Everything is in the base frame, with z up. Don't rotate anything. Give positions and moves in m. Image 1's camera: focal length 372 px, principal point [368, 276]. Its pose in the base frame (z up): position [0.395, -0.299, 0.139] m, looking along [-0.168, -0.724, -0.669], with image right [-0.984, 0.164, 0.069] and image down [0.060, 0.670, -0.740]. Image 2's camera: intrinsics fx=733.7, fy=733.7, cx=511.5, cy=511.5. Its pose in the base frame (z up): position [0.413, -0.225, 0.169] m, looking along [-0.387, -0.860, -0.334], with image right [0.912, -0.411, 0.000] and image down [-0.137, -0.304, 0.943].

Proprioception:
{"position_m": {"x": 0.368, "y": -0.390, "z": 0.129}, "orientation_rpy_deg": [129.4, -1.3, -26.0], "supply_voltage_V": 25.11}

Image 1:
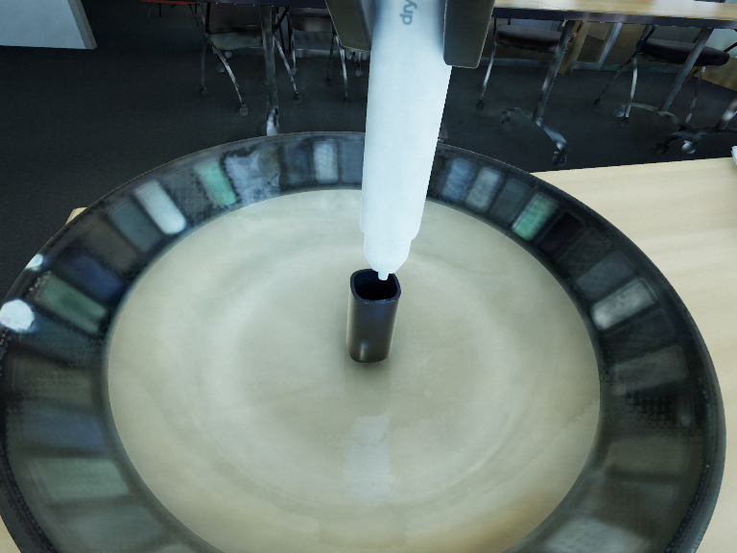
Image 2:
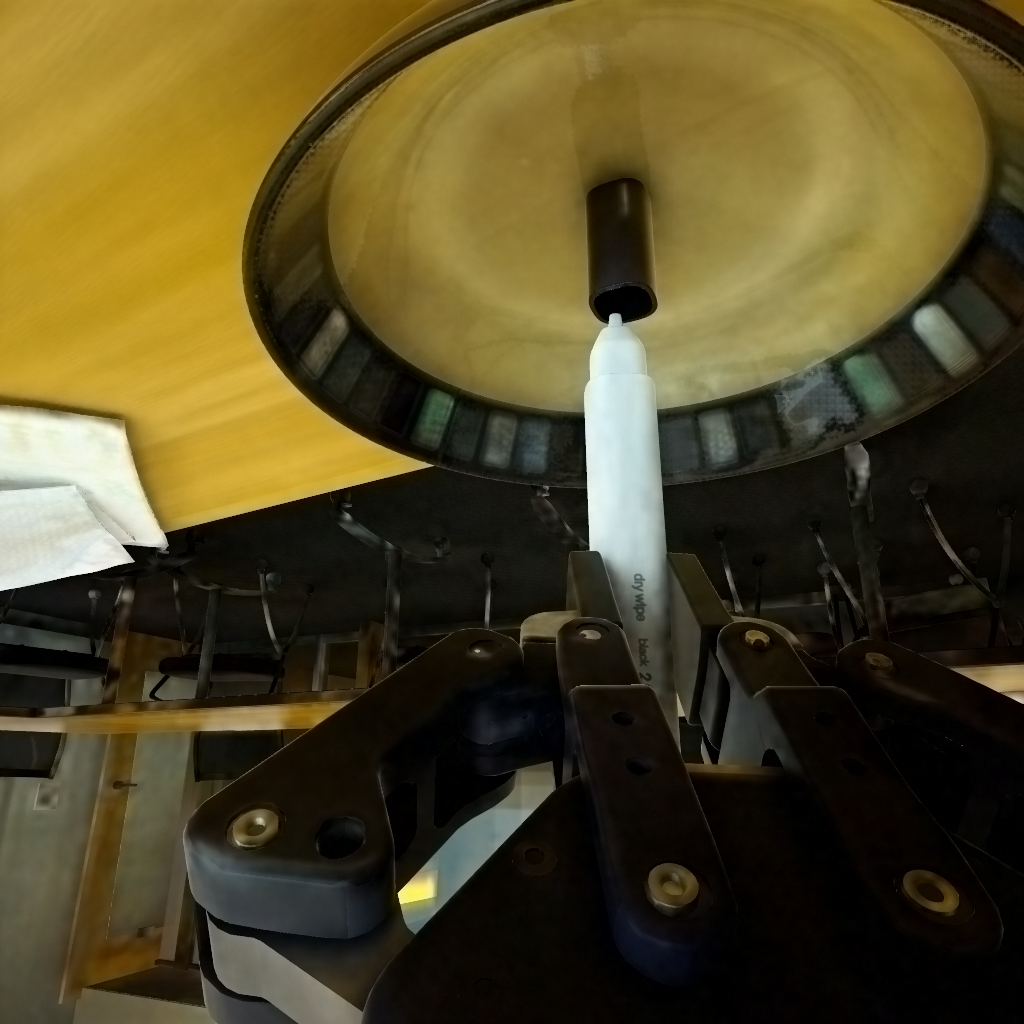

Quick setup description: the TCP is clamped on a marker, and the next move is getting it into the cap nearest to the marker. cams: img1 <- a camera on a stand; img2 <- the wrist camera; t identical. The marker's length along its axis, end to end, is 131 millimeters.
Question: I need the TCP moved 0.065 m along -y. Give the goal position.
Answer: {"x": 0.368, "y": -0.455, "z": 0.129}
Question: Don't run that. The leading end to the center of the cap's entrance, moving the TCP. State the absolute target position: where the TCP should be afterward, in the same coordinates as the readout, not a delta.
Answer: {"x": 0.371, "y": -0.389, "z": 0.127}
